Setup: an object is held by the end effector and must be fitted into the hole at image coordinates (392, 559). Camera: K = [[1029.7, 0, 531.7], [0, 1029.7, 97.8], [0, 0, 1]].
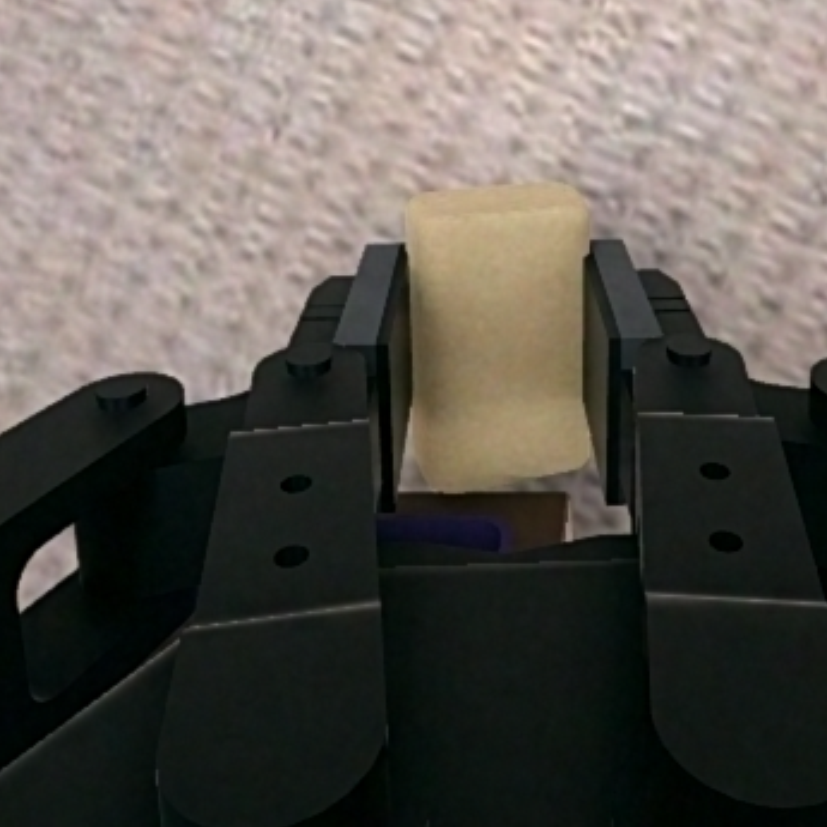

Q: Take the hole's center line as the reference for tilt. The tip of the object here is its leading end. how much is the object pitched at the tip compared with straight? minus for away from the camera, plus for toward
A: -1.6°
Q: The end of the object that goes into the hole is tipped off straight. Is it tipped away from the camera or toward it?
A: away
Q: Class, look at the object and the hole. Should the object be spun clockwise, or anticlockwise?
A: clockwise
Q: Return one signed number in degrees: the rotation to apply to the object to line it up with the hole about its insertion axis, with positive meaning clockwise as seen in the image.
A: 23.1
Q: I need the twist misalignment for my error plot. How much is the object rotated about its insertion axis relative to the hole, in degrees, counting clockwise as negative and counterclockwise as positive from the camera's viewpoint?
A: 23.1°
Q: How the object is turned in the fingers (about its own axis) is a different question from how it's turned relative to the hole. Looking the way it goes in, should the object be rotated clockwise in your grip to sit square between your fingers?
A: Yes
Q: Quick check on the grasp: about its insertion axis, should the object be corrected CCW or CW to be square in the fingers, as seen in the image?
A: CW
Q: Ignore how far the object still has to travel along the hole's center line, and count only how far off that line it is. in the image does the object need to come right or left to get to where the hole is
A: left
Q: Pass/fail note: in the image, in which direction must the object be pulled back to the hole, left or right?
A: Left
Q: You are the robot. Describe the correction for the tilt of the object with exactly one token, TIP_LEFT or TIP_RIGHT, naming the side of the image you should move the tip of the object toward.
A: TIP_RIGHT
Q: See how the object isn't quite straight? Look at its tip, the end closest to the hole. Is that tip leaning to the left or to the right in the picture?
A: Left
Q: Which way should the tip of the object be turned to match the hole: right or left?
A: Right
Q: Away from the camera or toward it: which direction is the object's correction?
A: Toward the camera.
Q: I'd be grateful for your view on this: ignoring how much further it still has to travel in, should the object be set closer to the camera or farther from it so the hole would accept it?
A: closer
